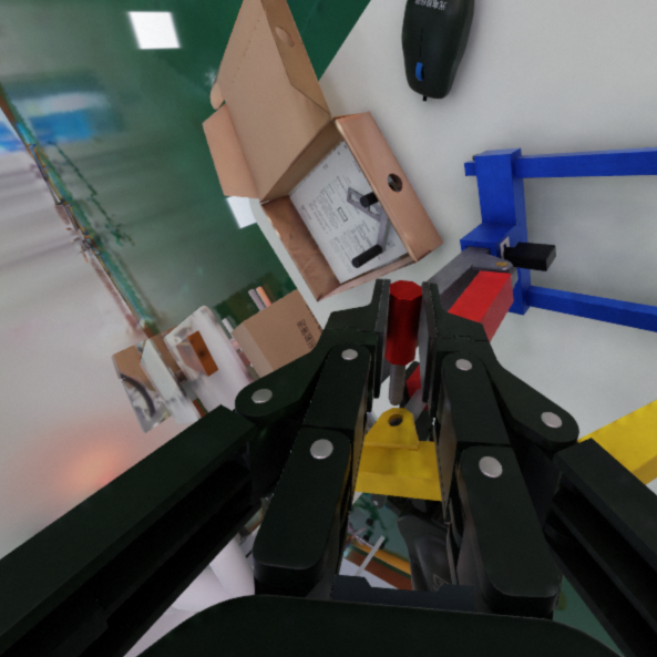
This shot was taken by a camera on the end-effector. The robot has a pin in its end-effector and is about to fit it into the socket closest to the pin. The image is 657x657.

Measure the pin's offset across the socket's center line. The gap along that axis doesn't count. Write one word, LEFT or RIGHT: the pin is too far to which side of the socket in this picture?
RIGHT

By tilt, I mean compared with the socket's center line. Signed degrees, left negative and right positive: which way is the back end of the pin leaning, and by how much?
+13°

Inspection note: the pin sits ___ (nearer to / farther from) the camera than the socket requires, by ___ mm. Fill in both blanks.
Nearer to, 2.4 mm

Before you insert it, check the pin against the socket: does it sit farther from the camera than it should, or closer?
Closer

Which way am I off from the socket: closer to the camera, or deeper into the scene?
Closer to the camera.

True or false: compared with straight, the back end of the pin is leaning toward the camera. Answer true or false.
true
